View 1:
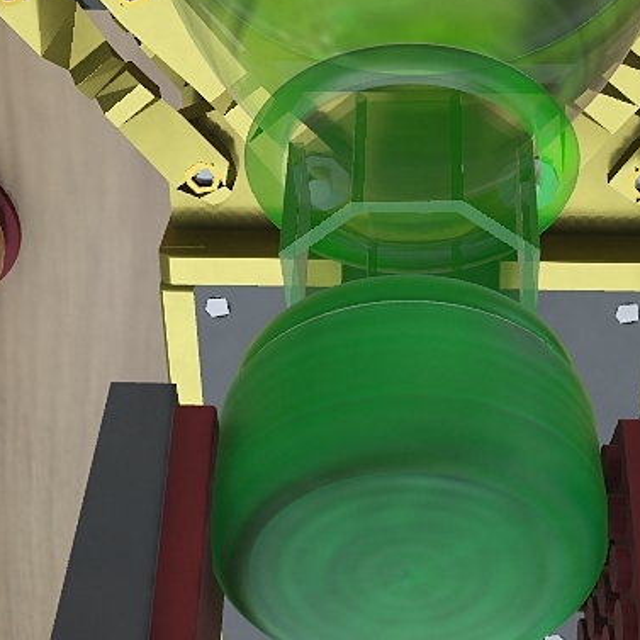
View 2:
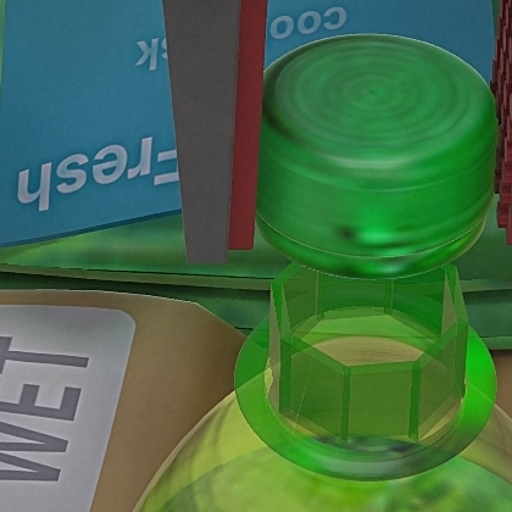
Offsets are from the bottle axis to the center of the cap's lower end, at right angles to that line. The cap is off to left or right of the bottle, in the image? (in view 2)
Left
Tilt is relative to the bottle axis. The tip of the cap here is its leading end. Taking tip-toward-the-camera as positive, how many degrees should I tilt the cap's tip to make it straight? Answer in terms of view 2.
-10.2 degrees
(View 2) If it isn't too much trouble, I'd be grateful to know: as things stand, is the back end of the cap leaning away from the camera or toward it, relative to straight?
Away
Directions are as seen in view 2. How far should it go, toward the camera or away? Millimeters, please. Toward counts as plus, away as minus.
+2.2 mm
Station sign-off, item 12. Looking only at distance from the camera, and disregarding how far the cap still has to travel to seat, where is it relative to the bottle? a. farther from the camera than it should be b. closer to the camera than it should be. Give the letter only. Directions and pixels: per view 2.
a
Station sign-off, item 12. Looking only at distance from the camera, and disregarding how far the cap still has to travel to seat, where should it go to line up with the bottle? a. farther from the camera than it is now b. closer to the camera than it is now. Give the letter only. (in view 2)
b
